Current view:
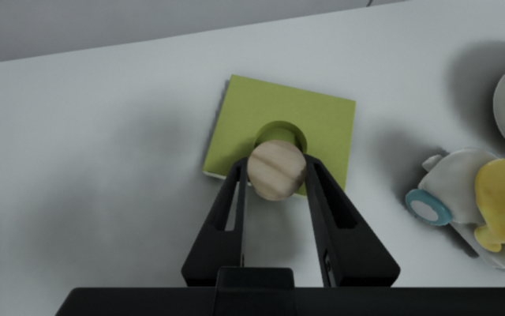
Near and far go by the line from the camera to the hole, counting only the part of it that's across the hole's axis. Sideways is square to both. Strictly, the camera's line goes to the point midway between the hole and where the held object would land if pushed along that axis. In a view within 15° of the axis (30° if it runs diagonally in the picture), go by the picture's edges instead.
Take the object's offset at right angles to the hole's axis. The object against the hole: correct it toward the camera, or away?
away
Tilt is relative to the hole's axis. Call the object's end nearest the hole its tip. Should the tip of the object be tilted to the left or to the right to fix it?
The tip should be tilted to the left.
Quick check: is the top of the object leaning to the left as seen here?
Yes.
